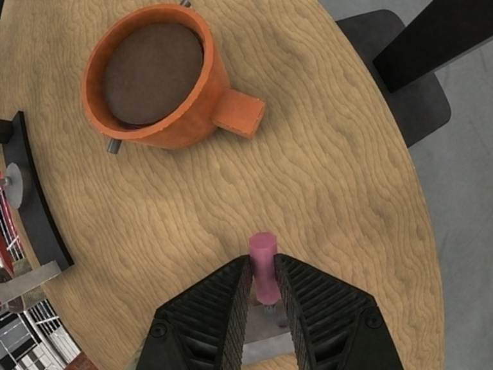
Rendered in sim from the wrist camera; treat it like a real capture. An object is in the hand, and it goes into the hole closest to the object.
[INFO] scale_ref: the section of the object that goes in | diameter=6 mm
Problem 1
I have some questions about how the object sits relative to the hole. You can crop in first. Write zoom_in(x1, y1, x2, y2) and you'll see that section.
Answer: zoom_in(220, 270, 320, 370)
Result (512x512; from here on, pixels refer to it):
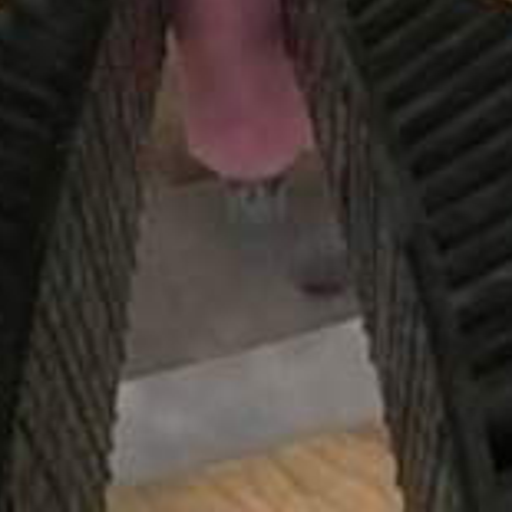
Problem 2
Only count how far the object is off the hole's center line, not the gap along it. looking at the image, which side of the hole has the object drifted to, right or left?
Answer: left
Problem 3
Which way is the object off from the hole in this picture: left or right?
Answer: left
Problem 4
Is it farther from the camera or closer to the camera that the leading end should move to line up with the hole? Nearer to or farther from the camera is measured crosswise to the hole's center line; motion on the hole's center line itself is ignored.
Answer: closer
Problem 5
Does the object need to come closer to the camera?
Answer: Yes.
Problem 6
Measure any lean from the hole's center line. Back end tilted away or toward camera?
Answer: away
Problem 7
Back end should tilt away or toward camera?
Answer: toward
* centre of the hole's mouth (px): (323, 266)
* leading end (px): (259, 228)
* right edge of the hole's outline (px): (360, 263)
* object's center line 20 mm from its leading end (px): (248, 121)
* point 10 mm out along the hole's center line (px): (323, 224)
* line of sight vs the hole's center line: 27°
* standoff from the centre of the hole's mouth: 1.1 mm
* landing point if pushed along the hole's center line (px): (260, 233)
